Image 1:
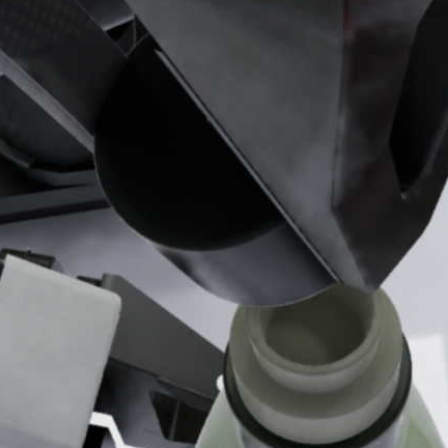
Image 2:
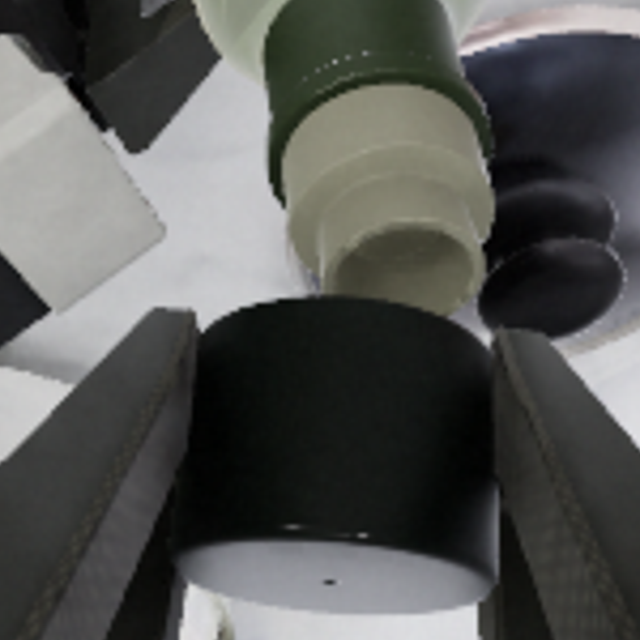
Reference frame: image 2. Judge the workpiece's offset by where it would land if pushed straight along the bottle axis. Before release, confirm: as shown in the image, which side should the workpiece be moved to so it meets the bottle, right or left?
Right
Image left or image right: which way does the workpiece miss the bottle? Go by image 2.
Image left
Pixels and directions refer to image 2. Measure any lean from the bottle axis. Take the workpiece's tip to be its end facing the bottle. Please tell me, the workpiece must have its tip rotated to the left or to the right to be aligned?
To the left.
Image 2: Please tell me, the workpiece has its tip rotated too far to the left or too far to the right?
Too far to the right.
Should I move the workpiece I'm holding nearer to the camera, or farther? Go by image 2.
I should move it farther.
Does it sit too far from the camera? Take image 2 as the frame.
No.
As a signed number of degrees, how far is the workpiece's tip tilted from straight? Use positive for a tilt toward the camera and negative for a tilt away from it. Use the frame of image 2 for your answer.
+13°
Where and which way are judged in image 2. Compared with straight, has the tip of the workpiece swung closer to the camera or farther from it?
closer
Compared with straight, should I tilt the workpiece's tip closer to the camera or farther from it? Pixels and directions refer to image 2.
Farther from the camera.
